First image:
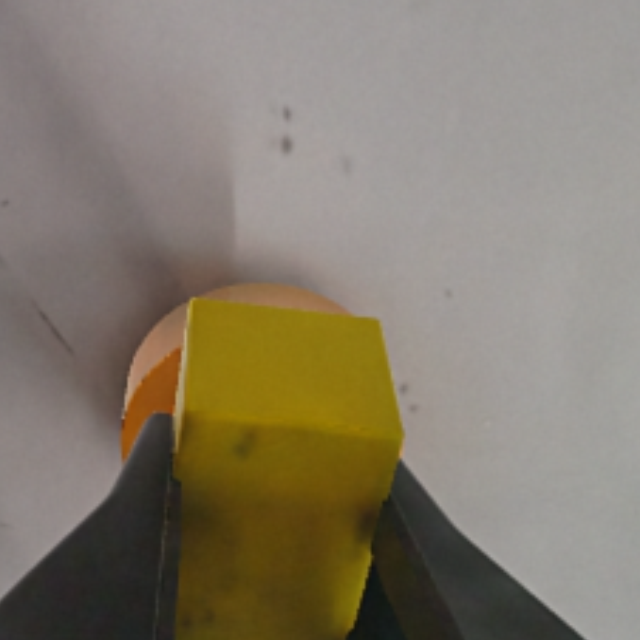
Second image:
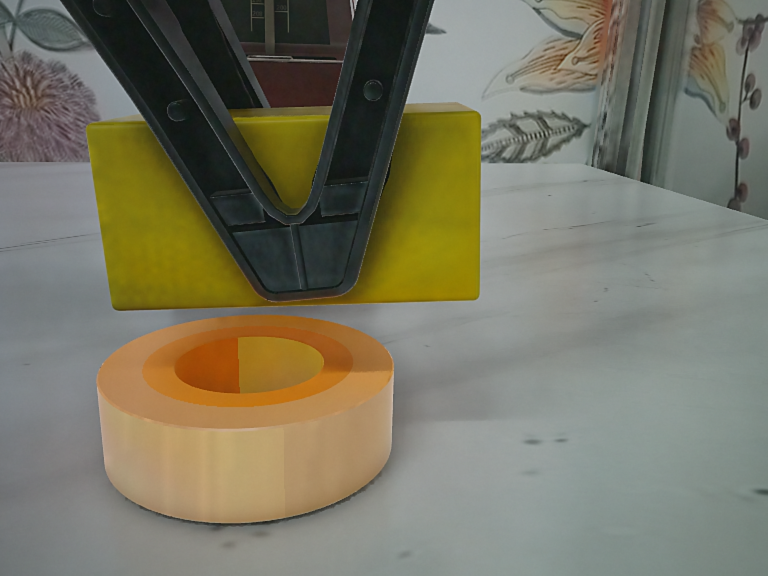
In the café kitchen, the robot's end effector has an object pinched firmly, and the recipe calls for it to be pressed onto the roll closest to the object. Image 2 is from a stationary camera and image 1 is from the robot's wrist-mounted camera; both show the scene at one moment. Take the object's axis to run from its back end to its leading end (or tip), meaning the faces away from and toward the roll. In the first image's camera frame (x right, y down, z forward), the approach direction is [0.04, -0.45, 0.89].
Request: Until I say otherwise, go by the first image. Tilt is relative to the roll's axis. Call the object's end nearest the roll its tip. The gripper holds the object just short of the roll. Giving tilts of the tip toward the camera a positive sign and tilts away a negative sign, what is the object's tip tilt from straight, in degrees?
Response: +3°
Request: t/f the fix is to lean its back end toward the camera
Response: true
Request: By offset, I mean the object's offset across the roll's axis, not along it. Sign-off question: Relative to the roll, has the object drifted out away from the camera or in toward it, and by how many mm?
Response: In toward the camera, 9.8 mm
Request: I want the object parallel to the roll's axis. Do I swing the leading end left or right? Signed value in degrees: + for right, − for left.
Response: 0
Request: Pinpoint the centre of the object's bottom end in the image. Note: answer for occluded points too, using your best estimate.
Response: (258,451)
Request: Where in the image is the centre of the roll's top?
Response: (261,448)
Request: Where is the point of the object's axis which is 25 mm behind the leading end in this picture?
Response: (262,559)
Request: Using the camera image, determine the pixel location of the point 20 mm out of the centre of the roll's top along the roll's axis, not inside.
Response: (264,519)
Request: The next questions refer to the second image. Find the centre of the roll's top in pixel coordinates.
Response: (250,360)
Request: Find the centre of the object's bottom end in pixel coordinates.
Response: (305,280)
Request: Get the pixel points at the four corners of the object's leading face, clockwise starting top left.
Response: (110,313), (165,263), (461,255), (480,302)
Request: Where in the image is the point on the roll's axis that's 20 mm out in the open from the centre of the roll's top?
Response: (247,251)
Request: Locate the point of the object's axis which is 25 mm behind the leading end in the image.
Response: (295,135)
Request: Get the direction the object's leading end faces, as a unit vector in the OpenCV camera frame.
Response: [0.03, 0.96, 0.29]
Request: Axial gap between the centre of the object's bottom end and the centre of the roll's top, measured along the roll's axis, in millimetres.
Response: 14.5 mm
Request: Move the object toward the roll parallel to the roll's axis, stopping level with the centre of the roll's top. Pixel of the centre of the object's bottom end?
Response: (305,357)
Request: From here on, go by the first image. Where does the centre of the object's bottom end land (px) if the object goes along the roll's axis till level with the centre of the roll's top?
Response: (256,402)
